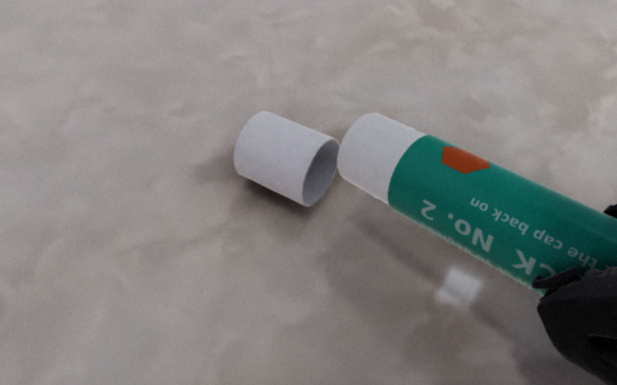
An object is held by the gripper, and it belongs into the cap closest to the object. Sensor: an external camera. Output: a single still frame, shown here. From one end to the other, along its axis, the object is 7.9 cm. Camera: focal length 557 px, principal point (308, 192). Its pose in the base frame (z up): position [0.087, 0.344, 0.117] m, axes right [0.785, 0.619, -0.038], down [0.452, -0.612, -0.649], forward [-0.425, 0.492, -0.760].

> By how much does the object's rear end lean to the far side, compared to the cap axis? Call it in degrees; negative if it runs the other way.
-14
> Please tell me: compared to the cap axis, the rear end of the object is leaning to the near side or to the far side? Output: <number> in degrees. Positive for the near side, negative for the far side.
14
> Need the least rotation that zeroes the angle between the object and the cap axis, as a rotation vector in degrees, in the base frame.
[-1, 7, 12]
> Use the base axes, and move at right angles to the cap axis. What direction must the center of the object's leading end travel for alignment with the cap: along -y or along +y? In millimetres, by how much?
3.4 mm -y
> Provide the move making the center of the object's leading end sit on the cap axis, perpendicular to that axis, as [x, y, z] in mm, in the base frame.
[0.3, -3.4, -11.6]
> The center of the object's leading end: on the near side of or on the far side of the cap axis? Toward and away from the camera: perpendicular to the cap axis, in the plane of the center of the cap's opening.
near side
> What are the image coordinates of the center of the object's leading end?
(361, 146)
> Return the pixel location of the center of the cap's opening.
(321, 172)
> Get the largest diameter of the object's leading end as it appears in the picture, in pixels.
74
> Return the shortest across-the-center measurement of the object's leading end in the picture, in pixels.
39
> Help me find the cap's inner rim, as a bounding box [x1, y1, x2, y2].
[302, 140, 338, 204]
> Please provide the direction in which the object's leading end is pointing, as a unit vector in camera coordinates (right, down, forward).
[-0.70, -0.43, 0.57]
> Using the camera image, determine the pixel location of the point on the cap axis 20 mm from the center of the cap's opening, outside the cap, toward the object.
(389, 203)
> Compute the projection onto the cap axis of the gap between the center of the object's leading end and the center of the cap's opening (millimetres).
9.6
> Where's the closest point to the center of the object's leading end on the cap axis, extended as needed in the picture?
(353, 186)
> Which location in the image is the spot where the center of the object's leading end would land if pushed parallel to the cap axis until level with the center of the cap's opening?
(327, 132)
